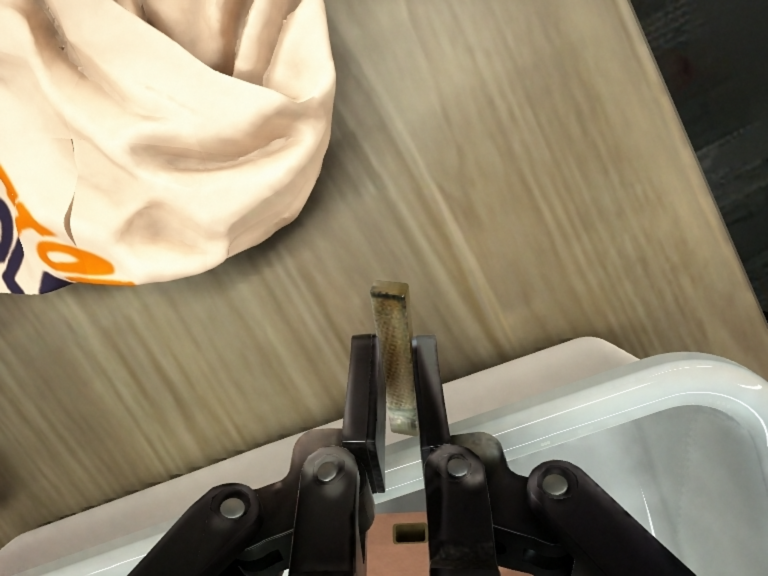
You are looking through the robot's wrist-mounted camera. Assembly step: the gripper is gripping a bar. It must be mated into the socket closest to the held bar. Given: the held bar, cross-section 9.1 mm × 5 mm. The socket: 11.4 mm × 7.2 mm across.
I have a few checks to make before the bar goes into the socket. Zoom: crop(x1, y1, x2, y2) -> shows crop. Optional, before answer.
crop(210, 266, 520, 576)
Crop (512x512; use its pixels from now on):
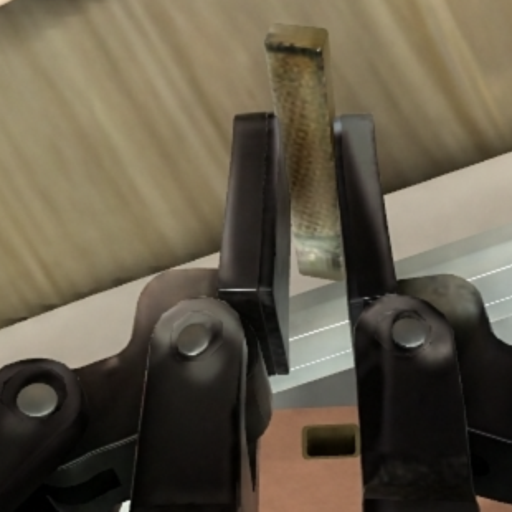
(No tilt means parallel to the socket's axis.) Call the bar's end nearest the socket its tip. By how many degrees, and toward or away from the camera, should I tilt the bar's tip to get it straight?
8 degrees, toward the camera.
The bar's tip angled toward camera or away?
away
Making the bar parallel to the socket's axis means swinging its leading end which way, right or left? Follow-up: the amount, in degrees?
left, 1°
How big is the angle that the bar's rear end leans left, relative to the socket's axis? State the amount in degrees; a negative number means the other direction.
1
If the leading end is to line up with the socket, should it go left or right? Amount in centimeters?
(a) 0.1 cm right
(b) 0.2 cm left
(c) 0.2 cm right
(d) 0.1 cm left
b
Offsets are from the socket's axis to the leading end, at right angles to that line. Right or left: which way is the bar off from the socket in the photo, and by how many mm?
Right, 2 mm
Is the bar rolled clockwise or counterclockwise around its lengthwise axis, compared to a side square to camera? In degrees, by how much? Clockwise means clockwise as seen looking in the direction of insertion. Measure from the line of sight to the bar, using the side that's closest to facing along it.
clockwise, 19°
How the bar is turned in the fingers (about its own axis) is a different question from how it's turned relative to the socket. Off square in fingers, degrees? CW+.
+14°
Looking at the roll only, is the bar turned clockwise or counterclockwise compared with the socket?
clockwise
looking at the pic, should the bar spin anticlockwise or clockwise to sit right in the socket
anticlockwise
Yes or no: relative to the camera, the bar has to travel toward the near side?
No
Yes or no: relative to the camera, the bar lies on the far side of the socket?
No
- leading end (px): (323, 268)
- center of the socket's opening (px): (330, 441)
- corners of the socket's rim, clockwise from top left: (306, 428), (354, 426), (356, 454), (306, 457)
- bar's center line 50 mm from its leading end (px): (301, 83)
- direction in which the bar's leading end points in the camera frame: [0.10, 0.75, 0.66]
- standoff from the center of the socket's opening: 6.0 cm
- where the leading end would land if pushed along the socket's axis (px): (339, 450)
